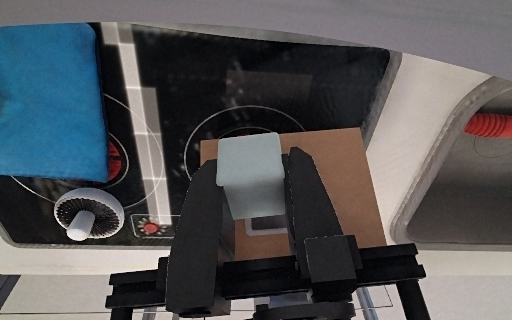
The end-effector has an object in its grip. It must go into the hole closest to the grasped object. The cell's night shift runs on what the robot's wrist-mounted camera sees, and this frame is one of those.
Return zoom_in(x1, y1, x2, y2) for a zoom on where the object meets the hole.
zoom_in(170, 130, 320, 280)
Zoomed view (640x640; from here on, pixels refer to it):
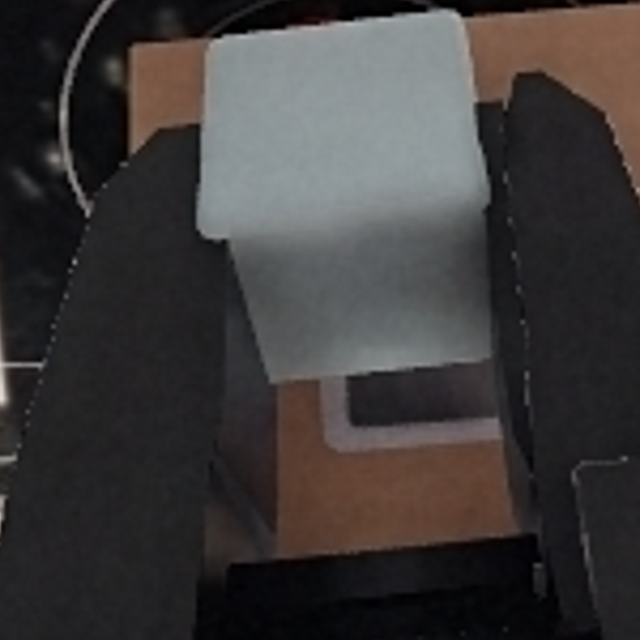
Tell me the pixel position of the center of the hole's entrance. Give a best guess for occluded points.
(452, 304)
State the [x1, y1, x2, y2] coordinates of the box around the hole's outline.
[330, 188, 584, 429]
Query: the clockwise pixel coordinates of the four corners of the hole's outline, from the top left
(330, 206), (553, 188), (584, 410), (344, 429)
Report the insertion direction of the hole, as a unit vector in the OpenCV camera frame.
[0.04, 0.38, 0.92]
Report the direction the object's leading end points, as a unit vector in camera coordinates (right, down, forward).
[0.12, 0.69, 0.72]
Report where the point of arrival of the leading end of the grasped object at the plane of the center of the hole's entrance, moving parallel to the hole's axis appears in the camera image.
(377, 340)
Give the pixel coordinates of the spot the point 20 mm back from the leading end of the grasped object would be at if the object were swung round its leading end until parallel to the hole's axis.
(360, 211)
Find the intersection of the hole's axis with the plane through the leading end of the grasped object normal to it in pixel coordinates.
(458, 234)
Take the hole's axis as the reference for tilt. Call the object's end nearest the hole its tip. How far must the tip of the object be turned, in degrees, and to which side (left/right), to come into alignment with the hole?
4.7 degrees, left
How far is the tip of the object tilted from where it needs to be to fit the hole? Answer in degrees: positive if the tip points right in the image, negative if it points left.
+4.7°
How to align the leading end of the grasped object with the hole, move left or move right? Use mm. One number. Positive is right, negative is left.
9.1
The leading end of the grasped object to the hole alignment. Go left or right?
Right
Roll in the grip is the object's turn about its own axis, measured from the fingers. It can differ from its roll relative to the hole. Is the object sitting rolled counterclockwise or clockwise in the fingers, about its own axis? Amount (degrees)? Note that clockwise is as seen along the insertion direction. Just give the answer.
Clockwise, 0.4 degrees
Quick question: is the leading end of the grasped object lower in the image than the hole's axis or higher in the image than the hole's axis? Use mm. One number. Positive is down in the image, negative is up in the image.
4.3
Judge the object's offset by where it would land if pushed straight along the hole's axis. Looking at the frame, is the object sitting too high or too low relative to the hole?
Too low
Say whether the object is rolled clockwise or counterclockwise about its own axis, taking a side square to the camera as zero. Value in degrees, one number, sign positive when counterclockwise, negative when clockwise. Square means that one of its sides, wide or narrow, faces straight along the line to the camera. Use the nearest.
-5.9
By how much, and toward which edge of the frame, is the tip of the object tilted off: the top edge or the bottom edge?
21.0° toward the bottom edge
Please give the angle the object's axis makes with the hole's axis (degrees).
21.6 degrees
